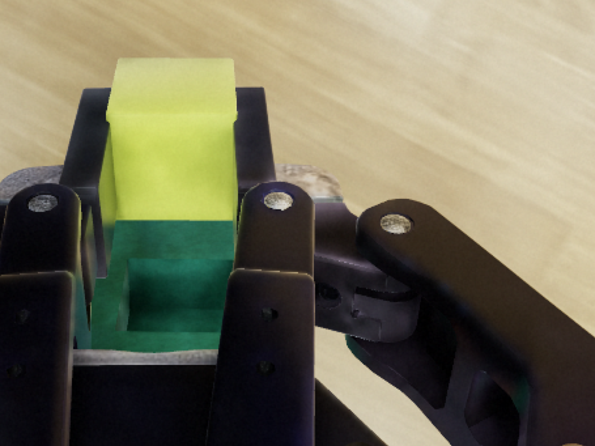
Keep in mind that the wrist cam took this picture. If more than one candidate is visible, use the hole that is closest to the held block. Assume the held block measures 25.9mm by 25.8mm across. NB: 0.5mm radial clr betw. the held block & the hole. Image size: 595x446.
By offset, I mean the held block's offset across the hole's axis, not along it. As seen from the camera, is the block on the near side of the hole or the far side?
far

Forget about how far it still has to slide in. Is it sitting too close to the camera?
No

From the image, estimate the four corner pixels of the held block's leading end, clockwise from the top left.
(123, 156), (231, 156), (234, 221), (112, 221)

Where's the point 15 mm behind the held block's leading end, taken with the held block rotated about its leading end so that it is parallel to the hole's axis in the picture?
(174, 128)

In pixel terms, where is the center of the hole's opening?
(178, 293)

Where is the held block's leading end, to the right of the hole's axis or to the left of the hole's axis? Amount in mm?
0.4 mm left

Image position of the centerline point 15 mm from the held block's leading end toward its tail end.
(174, 129)

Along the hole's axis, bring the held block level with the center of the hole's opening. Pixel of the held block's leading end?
(177, 279)

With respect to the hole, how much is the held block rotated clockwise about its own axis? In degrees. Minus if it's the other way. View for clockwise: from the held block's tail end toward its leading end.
-1

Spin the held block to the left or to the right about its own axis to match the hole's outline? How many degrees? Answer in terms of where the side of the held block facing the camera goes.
1° left

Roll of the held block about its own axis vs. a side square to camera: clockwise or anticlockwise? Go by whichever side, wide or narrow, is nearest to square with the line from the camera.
Clockwise

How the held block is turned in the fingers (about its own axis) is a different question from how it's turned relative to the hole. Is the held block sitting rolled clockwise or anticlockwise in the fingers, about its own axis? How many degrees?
0°

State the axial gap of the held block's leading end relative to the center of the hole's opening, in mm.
26.0

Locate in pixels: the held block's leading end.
(175, 187)

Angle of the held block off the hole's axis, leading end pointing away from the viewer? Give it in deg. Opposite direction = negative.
+3

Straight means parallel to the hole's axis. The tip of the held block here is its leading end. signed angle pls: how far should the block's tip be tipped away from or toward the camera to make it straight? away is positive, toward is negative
-3°
